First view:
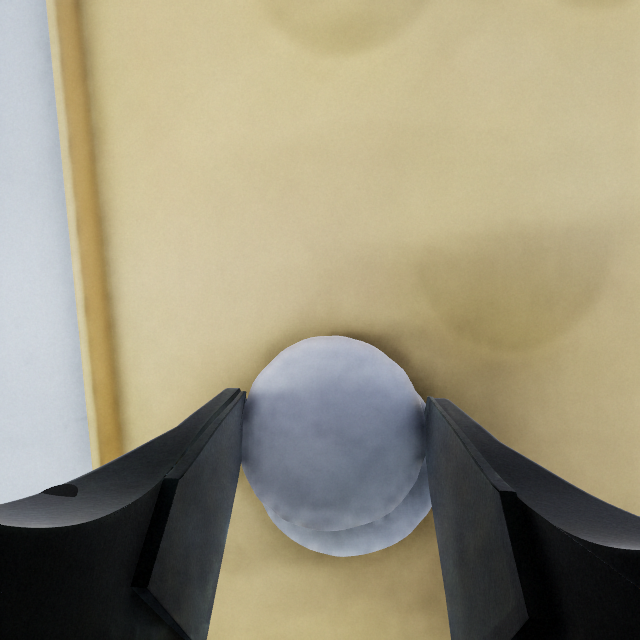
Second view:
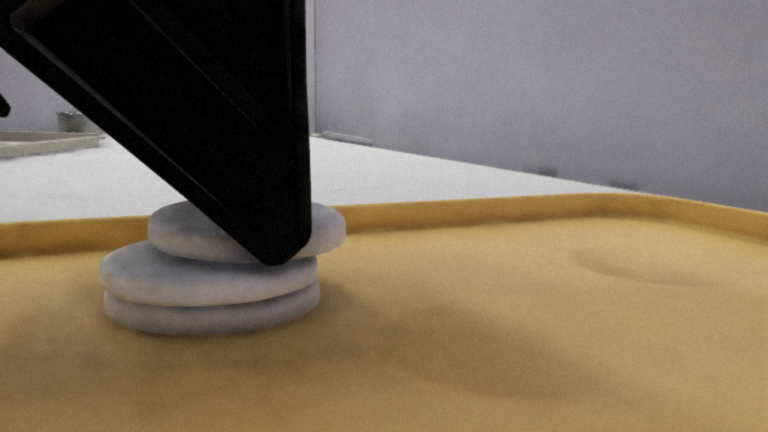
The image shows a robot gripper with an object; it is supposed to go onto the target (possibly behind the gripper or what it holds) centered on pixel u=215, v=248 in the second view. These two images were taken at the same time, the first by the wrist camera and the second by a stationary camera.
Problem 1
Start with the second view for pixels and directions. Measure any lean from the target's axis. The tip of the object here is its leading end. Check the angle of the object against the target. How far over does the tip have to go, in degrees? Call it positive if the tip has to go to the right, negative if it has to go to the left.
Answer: +2°
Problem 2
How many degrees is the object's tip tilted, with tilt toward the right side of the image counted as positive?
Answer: -2°
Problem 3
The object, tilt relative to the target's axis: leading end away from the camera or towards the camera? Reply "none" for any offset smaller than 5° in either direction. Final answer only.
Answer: none
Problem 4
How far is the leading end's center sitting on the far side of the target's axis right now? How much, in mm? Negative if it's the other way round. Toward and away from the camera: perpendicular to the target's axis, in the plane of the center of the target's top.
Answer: +6.2
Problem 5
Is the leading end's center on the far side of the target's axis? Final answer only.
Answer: Yes
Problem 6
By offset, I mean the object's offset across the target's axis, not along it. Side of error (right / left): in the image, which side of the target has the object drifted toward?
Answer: Right
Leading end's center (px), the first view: [331, 430]
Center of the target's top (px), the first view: [349, 463]
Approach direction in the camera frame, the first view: [0.01, -0.05, 1.00]
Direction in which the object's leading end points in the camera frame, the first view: [-0.01, -0.03, 1.00]
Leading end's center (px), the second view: [249, 237]
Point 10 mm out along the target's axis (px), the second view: [214, 212]
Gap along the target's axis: 1.4 mm
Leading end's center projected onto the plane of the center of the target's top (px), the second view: [250, 242]
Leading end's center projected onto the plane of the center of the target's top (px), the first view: [331, 429]
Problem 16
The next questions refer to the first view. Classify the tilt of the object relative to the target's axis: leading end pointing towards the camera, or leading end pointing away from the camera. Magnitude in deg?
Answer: 1° away
